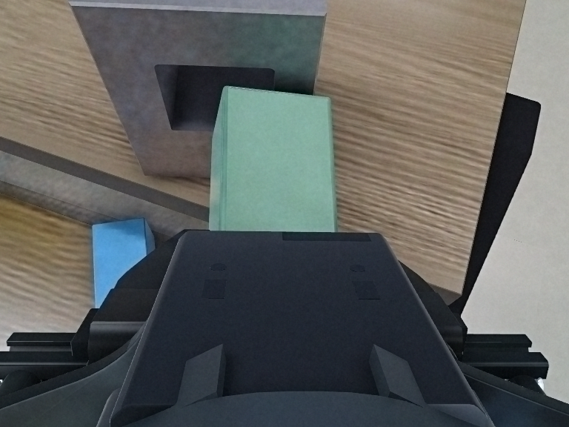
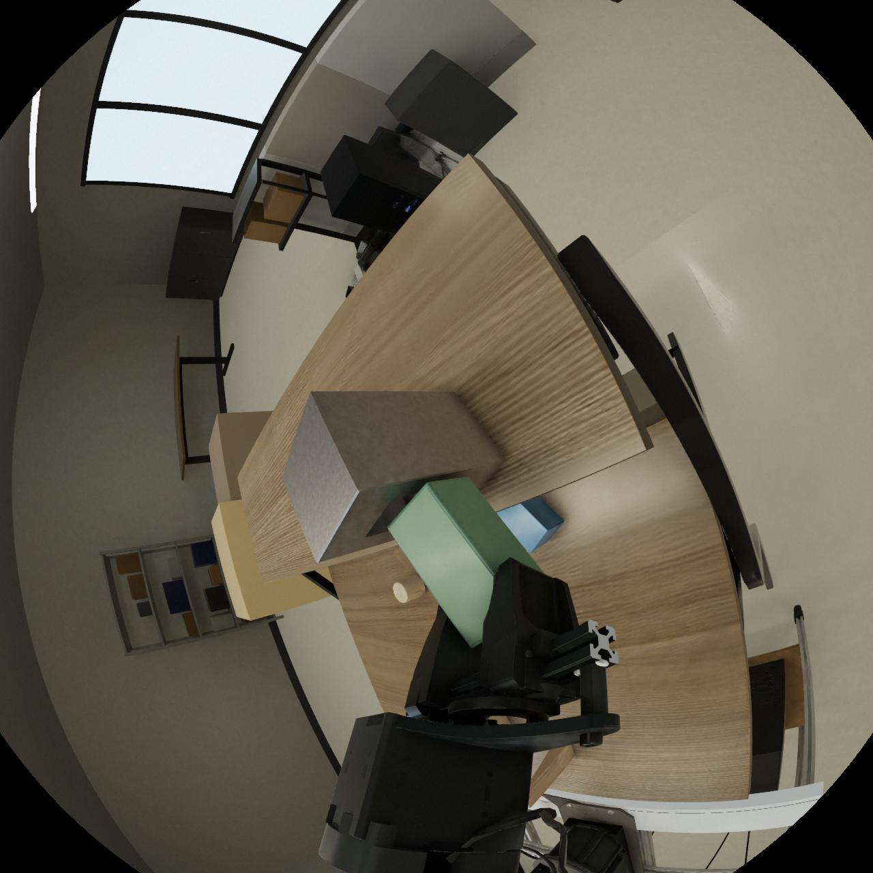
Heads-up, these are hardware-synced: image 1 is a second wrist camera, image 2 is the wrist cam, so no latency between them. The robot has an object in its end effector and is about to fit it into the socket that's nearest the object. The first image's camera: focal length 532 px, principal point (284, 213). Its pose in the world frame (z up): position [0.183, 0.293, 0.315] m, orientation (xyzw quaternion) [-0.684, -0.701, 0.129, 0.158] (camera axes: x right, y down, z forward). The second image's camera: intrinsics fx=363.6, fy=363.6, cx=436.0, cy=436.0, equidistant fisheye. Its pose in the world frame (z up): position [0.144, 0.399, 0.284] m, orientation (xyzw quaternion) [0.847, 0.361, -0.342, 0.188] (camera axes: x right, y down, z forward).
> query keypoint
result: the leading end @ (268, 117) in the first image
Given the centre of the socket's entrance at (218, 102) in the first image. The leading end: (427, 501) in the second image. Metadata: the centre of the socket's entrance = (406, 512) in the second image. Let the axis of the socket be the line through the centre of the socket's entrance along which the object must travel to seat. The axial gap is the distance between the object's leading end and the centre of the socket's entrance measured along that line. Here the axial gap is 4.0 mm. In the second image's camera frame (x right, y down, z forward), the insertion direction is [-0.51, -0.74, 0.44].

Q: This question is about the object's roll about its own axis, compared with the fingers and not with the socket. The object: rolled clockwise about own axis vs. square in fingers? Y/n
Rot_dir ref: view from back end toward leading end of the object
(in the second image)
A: Yes
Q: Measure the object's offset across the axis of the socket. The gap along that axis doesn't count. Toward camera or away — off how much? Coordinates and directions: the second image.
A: 10.4 mm toward the camera.
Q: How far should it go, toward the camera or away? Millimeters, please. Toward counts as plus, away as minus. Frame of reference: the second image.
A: -10.4 mm
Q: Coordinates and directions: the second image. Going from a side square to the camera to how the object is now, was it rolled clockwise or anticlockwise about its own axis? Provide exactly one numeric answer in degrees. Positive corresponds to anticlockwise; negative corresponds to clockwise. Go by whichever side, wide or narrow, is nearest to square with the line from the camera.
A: 34.7
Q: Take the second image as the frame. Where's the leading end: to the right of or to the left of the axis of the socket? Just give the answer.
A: Right
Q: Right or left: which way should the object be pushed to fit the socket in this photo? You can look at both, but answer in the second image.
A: It should be pushed to the left.
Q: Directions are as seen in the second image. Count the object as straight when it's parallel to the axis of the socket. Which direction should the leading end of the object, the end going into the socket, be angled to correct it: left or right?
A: right
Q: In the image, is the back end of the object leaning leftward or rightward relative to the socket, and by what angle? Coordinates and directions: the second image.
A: Rightward, 3.7°
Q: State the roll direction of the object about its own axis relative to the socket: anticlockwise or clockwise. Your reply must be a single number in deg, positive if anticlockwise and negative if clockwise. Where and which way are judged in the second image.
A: -10.7
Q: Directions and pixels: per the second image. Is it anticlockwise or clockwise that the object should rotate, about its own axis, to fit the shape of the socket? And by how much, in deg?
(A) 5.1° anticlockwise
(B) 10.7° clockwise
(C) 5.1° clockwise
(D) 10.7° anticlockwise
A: D
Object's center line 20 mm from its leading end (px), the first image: (268, 179)
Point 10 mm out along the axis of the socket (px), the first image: (216, 131)
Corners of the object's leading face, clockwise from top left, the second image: (425, 481), (467, 475), (428, 516), (385, 527)
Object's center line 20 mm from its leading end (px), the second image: (454, 538)
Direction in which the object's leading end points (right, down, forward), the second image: [-0.56, -0.71, 0.42]
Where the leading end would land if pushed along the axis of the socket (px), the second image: (422, 493)
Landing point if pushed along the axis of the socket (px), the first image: (268, 106)
